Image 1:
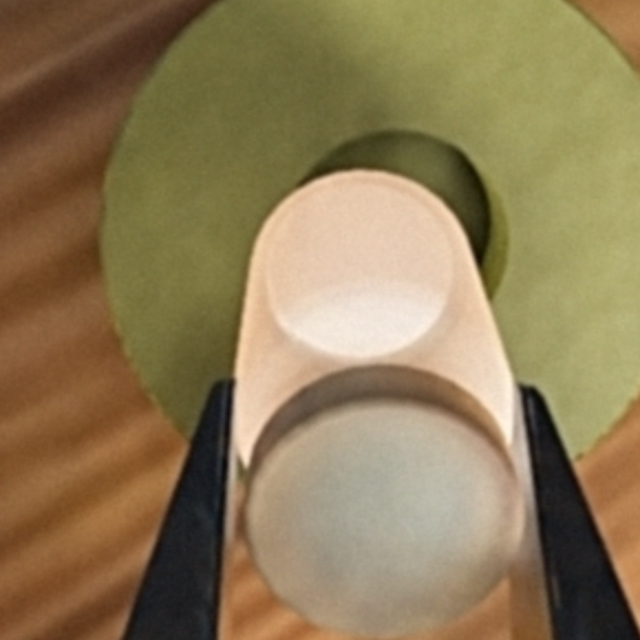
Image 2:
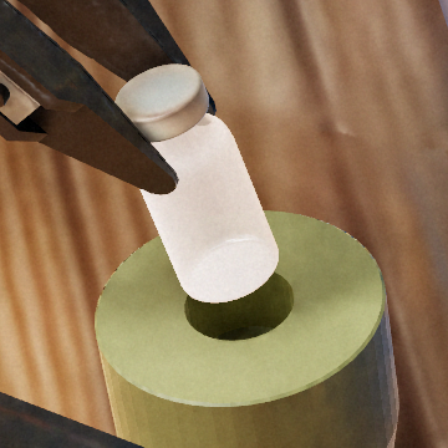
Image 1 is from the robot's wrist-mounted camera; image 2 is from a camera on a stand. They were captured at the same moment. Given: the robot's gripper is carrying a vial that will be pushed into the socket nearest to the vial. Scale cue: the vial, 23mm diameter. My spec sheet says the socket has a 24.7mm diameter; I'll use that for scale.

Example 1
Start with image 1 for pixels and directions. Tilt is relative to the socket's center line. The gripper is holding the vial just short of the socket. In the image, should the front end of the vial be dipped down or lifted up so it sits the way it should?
down
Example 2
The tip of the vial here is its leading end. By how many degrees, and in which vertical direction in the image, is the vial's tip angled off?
11° up
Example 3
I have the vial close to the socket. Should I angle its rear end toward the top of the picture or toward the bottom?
Top
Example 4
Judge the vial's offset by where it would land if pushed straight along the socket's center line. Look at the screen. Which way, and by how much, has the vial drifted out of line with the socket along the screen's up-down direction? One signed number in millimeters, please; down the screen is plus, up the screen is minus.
+2.3 mm
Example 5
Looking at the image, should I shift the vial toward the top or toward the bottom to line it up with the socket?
Shift it toward the top of the image.
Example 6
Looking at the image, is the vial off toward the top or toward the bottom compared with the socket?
It's off toward the bottom of the image.
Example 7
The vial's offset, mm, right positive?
-3.9 mm
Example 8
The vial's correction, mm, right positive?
3.9 mm
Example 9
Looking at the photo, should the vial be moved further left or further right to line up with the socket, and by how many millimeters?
Further right, 3.9 mm
